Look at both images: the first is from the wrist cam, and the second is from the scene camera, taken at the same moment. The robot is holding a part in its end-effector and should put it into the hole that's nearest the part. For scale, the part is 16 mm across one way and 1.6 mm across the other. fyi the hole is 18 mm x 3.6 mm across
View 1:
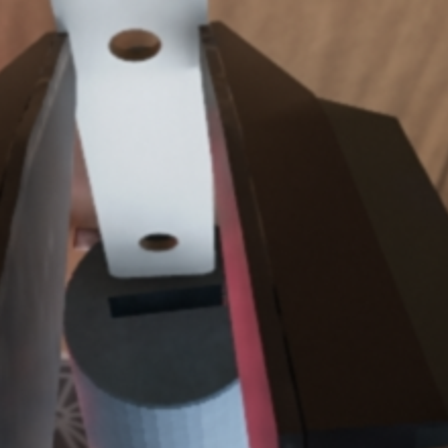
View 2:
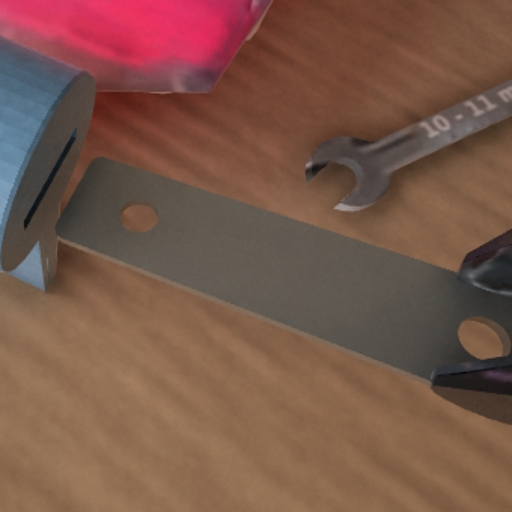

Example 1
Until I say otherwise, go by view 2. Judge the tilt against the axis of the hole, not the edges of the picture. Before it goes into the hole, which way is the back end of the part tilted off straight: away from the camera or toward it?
The back end is tilted 10° toward the camera.
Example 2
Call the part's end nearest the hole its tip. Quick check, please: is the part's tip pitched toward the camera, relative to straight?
No
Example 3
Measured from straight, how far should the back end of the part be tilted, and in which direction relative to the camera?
10°, away from the camera
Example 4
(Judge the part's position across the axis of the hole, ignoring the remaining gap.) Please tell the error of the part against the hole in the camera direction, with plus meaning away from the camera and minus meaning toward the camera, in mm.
+2.5 mm
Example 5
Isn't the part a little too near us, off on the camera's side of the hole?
No
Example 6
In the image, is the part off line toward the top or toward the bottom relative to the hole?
Toward the bottom
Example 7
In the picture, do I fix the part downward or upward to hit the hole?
Fix it upward in the picture.
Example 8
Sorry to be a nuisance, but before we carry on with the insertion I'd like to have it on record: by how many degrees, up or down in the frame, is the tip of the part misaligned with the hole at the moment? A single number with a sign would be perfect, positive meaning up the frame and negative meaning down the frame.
-4°
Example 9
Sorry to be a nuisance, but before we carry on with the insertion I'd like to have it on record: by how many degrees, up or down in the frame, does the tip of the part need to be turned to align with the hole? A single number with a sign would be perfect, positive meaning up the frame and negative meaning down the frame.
+4°
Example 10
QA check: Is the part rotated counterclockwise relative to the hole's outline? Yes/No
No
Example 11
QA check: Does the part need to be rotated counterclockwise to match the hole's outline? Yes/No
Yes
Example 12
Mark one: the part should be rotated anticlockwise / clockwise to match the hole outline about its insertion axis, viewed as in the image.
anticlockwise
